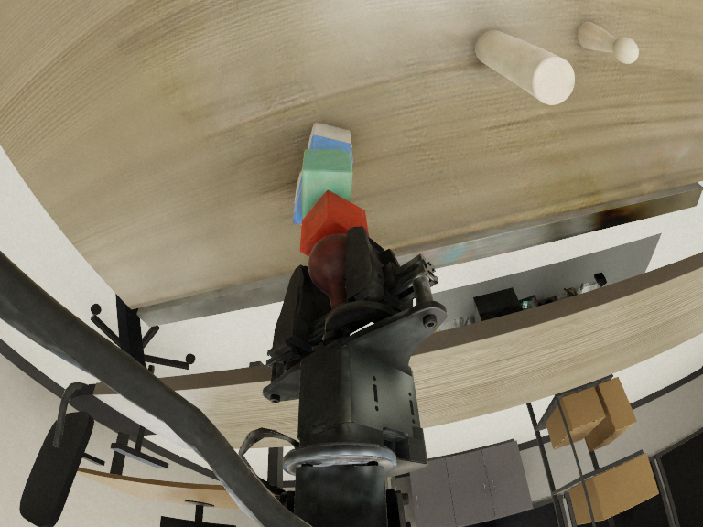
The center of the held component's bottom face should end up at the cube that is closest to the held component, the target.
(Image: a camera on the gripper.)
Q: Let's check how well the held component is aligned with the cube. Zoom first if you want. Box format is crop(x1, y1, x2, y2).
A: crop(240, 180, 390, 330)
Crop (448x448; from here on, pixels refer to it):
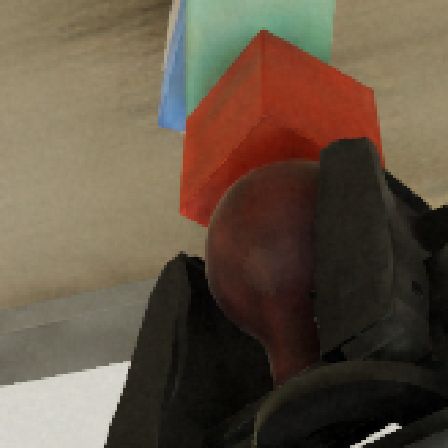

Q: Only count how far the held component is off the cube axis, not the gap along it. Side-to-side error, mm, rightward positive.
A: 3 mm

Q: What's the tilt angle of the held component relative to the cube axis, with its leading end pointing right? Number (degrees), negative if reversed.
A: 0

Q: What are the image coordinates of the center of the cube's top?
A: (280, 199)

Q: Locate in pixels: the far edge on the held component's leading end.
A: (297, 273)

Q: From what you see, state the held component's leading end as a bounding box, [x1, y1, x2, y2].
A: [215, 156, 374, 274]

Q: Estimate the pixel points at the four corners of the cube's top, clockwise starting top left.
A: (259, 113), (390, 181), (300, 275), (174, 218)

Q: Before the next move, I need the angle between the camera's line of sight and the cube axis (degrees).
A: 42°

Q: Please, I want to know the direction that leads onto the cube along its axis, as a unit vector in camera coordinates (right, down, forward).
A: [-0.06, -0.70, 0.71]

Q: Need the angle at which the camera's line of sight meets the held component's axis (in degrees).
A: 43°

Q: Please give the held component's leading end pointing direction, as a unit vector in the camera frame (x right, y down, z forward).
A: [-0.05, -0.70, 0.71]

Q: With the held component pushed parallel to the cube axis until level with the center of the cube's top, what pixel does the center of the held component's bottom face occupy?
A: (294, 198)
